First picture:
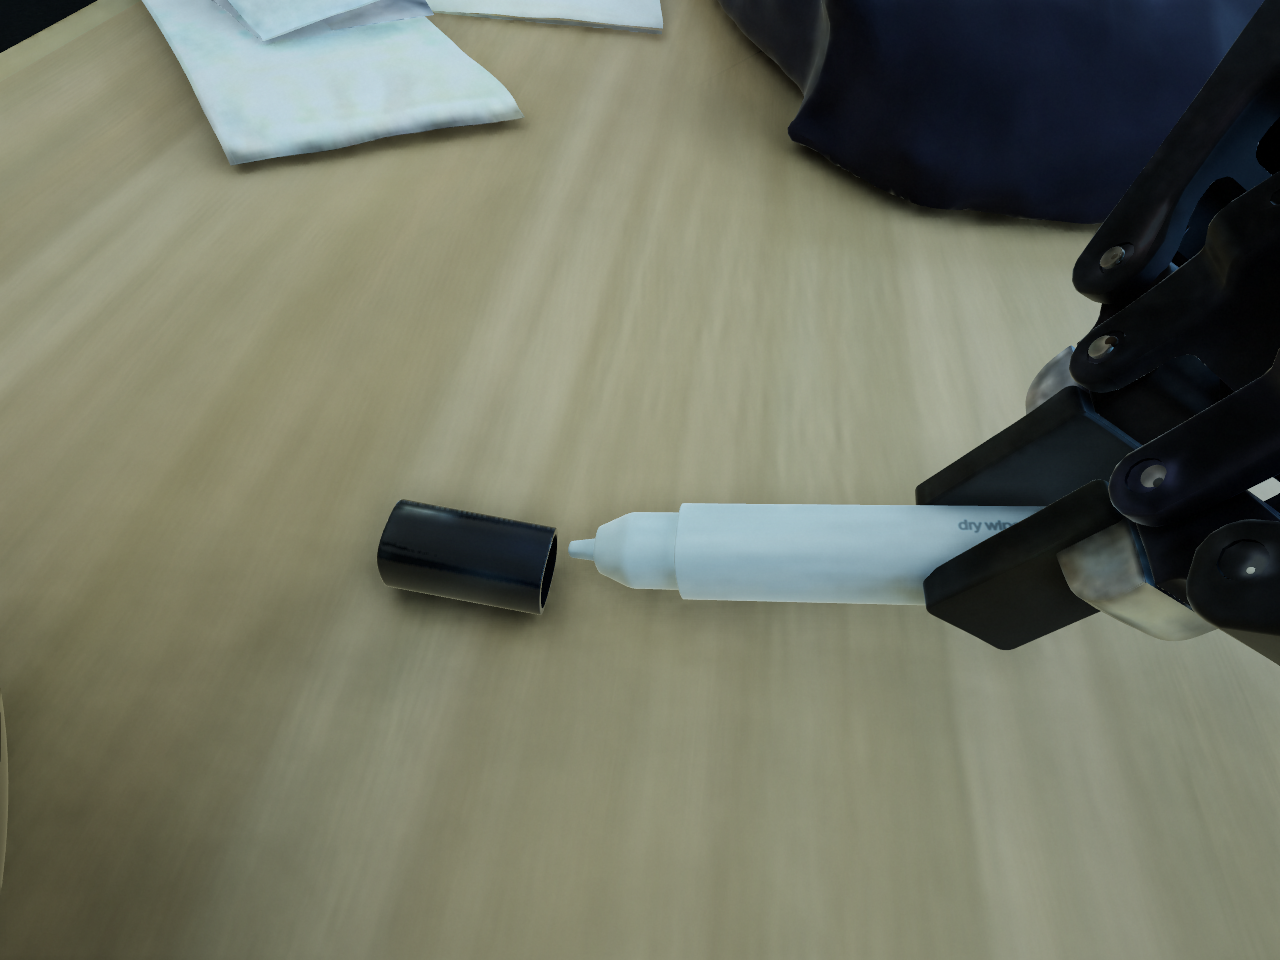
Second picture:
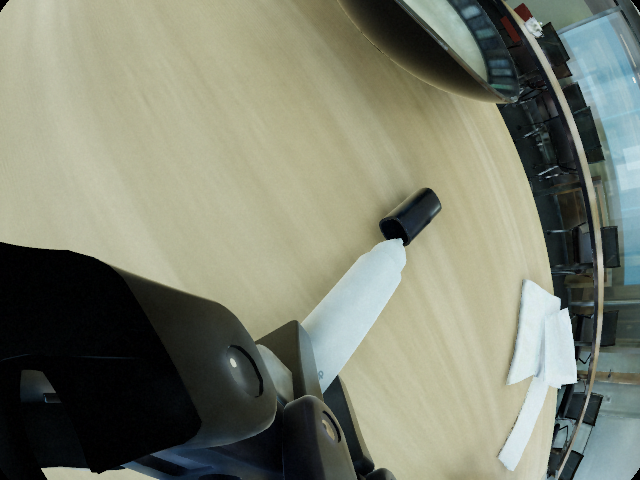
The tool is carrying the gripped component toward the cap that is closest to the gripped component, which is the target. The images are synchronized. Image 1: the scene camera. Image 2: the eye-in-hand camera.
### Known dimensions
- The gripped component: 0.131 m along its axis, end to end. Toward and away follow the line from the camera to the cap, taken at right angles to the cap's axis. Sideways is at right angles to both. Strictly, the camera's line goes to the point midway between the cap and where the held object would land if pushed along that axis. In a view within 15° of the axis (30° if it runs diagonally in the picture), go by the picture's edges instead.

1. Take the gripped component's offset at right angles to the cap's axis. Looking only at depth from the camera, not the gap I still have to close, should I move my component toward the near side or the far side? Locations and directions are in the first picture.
Toward the far side.
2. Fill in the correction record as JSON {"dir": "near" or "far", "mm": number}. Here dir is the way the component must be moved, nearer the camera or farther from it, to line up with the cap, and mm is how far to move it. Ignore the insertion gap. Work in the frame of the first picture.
{"dir": "far", "mm": 2.9}
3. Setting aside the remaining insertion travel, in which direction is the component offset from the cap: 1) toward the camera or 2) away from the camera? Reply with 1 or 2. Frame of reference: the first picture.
1
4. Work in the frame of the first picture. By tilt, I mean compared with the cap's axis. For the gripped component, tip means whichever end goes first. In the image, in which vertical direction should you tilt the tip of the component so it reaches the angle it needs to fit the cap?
Up
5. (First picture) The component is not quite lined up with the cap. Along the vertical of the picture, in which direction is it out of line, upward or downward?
Upward
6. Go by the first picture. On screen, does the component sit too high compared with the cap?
Yes
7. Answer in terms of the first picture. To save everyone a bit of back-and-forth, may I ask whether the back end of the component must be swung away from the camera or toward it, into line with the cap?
Away
